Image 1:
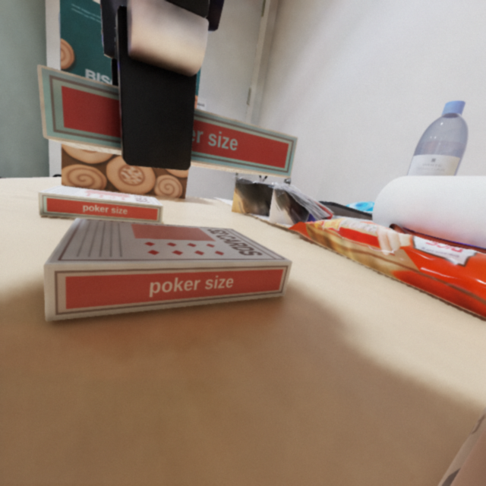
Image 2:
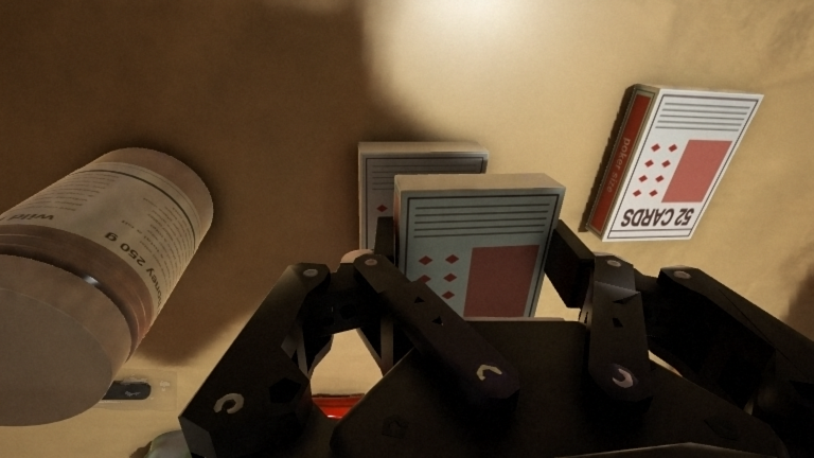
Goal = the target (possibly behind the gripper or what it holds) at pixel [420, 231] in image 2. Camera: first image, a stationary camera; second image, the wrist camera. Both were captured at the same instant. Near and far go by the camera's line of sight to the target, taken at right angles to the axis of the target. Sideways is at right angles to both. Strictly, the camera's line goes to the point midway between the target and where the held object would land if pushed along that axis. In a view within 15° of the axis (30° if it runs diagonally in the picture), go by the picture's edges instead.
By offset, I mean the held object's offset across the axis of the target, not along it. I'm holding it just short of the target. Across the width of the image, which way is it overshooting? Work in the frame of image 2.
To the right.

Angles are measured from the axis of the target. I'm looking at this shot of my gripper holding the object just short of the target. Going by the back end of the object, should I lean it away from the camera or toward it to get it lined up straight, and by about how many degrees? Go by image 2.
Away from the camera, 2.6°

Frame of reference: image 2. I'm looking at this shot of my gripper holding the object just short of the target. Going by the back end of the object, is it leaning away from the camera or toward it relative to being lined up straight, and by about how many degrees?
Toward the camera, 2.6°
